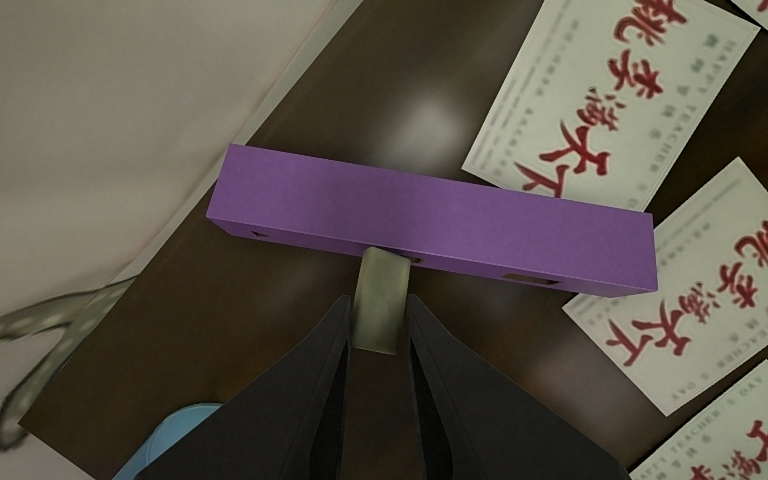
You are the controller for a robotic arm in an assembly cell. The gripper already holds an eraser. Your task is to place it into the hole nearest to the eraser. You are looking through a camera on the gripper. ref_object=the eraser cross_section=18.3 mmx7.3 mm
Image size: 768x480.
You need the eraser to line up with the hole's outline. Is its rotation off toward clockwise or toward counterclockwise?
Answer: It's off toward clockwise.
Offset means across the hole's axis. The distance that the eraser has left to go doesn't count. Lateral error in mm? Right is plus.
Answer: -3.2 mm
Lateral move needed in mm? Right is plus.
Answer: 3.2 mm
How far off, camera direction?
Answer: 9.1 mm too close to the camera.
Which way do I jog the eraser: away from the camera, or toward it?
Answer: away
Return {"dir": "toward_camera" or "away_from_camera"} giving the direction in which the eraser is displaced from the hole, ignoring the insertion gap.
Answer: {"dir": "toward_camera"}
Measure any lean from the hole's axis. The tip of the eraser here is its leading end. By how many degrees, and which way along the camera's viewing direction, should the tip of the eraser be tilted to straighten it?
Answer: 6° toward the camera
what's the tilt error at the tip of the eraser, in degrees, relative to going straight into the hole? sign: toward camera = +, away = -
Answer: -6°
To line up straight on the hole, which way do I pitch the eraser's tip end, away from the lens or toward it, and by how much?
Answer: Toward the lens, 6°
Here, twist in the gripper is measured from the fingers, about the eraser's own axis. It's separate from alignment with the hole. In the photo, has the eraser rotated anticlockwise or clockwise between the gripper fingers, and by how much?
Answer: It has rotated 27° clockwise between the fingers.
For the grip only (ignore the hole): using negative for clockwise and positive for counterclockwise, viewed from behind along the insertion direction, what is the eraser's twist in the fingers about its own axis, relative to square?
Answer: -27°
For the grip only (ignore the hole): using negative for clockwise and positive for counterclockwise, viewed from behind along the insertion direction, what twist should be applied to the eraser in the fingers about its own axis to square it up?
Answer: 27°
